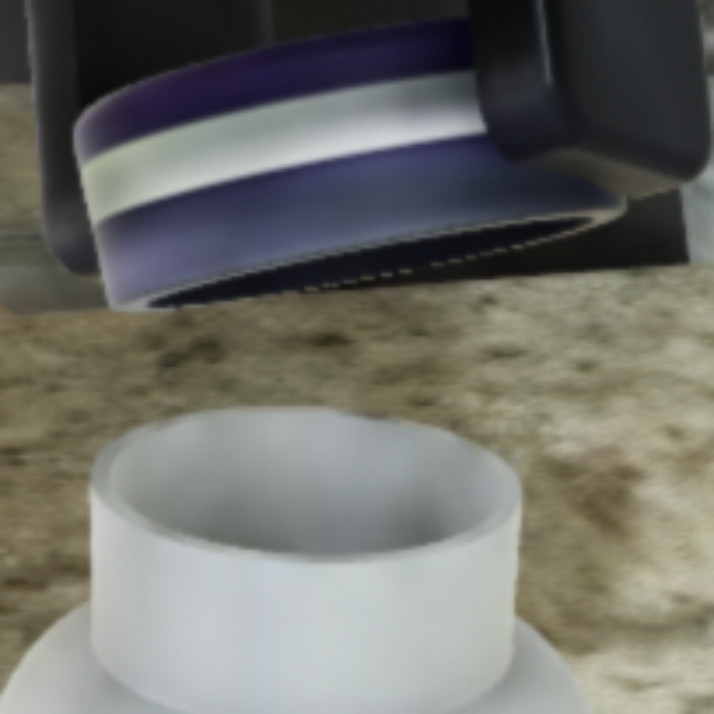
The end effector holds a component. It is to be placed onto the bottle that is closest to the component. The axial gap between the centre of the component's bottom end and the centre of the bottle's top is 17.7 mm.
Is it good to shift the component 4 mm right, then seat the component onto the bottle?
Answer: Not yet. That move goes the wrong way. Tilt the component's upper end 13.9 degrees right and 20.2 degrees to the near side, pivoting on its lower end. Shift the component 4 mm left. Then guide it straight on.
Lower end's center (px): (371, 263)
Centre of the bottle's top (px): (308, 478)
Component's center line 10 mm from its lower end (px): (344, 130)
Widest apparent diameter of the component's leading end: 526 px
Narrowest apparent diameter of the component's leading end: 34 px
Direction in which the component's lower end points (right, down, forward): [0.19, 0.97, 0.18]
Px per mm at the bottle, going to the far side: 4.6
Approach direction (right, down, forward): [-0.09, 0.87, 0.48]
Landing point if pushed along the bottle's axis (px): (363, 480)
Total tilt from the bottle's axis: 24.3 degrees
